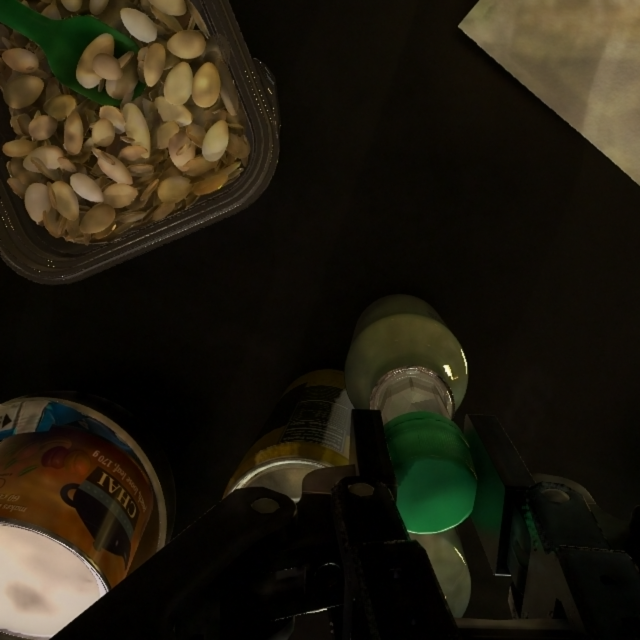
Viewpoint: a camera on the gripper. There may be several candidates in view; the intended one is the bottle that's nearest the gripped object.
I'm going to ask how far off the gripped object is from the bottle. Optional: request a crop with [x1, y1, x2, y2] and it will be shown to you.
[360, 340, 530, 510]
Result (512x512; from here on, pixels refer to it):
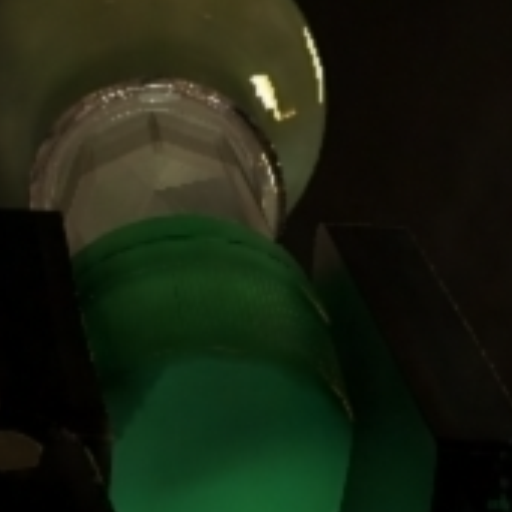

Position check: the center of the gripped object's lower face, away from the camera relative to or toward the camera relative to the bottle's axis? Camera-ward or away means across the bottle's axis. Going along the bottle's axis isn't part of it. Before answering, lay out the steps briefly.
Leading end at (175, 332), bottle at (164, 246)
Gap along the axis ≈ 18.9 mm
Pushed straight on, it lands at (165, 269)
Its miss has a component of 22.8 px away from the camera
Scale that way ≈ 10.06 px/mm
Offset = 22.8 / 10.06 = 2.3 mm
Final answer: Away

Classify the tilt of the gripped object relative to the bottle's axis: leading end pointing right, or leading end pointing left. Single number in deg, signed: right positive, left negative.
-1

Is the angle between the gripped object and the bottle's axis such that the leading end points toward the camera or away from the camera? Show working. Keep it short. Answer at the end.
If it were straight, the gripped object would be seen about 18° from end-on
It's seen about 38° from end-on
Its rear end leans 38 - 18 = 20° away from the camera, so its leading end points toward the camera
Final answer: Toward

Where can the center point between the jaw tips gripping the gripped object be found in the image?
(179, 319)

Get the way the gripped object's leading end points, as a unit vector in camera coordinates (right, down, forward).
[0.01, -0.44, 0.90]

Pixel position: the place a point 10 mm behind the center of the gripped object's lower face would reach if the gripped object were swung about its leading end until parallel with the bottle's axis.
(182, 370)

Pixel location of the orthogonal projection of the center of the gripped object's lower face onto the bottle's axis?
(175, 306)

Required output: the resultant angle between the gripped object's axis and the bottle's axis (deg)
19°
